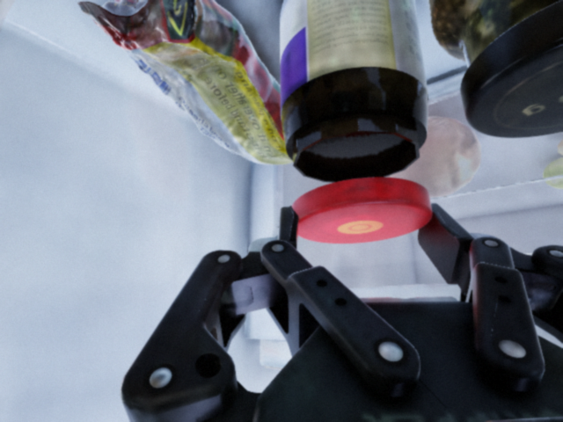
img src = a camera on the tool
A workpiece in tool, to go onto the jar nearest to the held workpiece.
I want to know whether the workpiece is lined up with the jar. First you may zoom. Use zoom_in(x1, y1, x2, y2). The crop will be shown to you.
zoom_in(230, 80, 490, 340)
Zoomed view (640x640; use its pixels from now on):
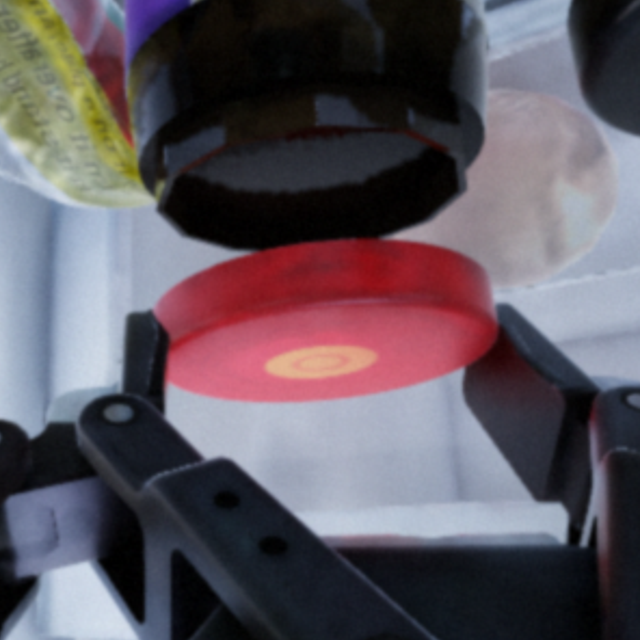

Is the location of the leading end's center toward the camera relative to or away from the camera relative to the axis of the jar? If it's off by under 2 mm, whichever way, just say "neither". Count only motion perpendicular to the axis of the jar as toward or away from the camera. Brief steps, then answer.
Leading end at (314, 309), jar at (307, 200)
Gap along the axis ≈ 18.2 mm
Pushed straight on, it lands at (308, 222)
Its miss has a component of 22.2 px away from the camera
Scale that way ≈ 2.0 px/mm
Offset = 22.2 / 2.0 = 11.1 mm
Answer: away

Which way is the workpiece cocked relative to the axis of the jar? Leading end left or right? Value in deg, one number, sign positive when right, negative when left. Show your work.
Leading end at (314, 309)
10 mm back along its center line: (319, 357)
If it were straight, that would be at (317, 359)
The difference has a component of 2.2 px right
At about 5.34 px/mm, that's 2.2 / 5.34 = 0.4 mm
Its back end leans asin(0.4 / 10) = 2° that way, so its leading end points left
Answer: -2

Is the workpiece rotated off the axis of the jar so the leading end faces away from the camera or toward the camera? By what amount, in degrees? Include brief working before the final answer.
If it were straight, the workpiece would be seen about 74° from end-on
It's seen about 70° from end-on
Its back end leans 74 - 70 = 4° toward the camera, so its leading end points away from the camera
Answer: away, 4°

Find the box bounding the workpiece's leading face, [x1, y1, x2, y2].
[150, 237, 489, 358]

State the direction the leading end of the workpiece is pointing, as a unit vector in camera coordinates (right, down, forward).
[-0.03, -0.94, 0.34]

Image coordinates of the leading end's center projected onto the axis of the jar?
(313, 292)
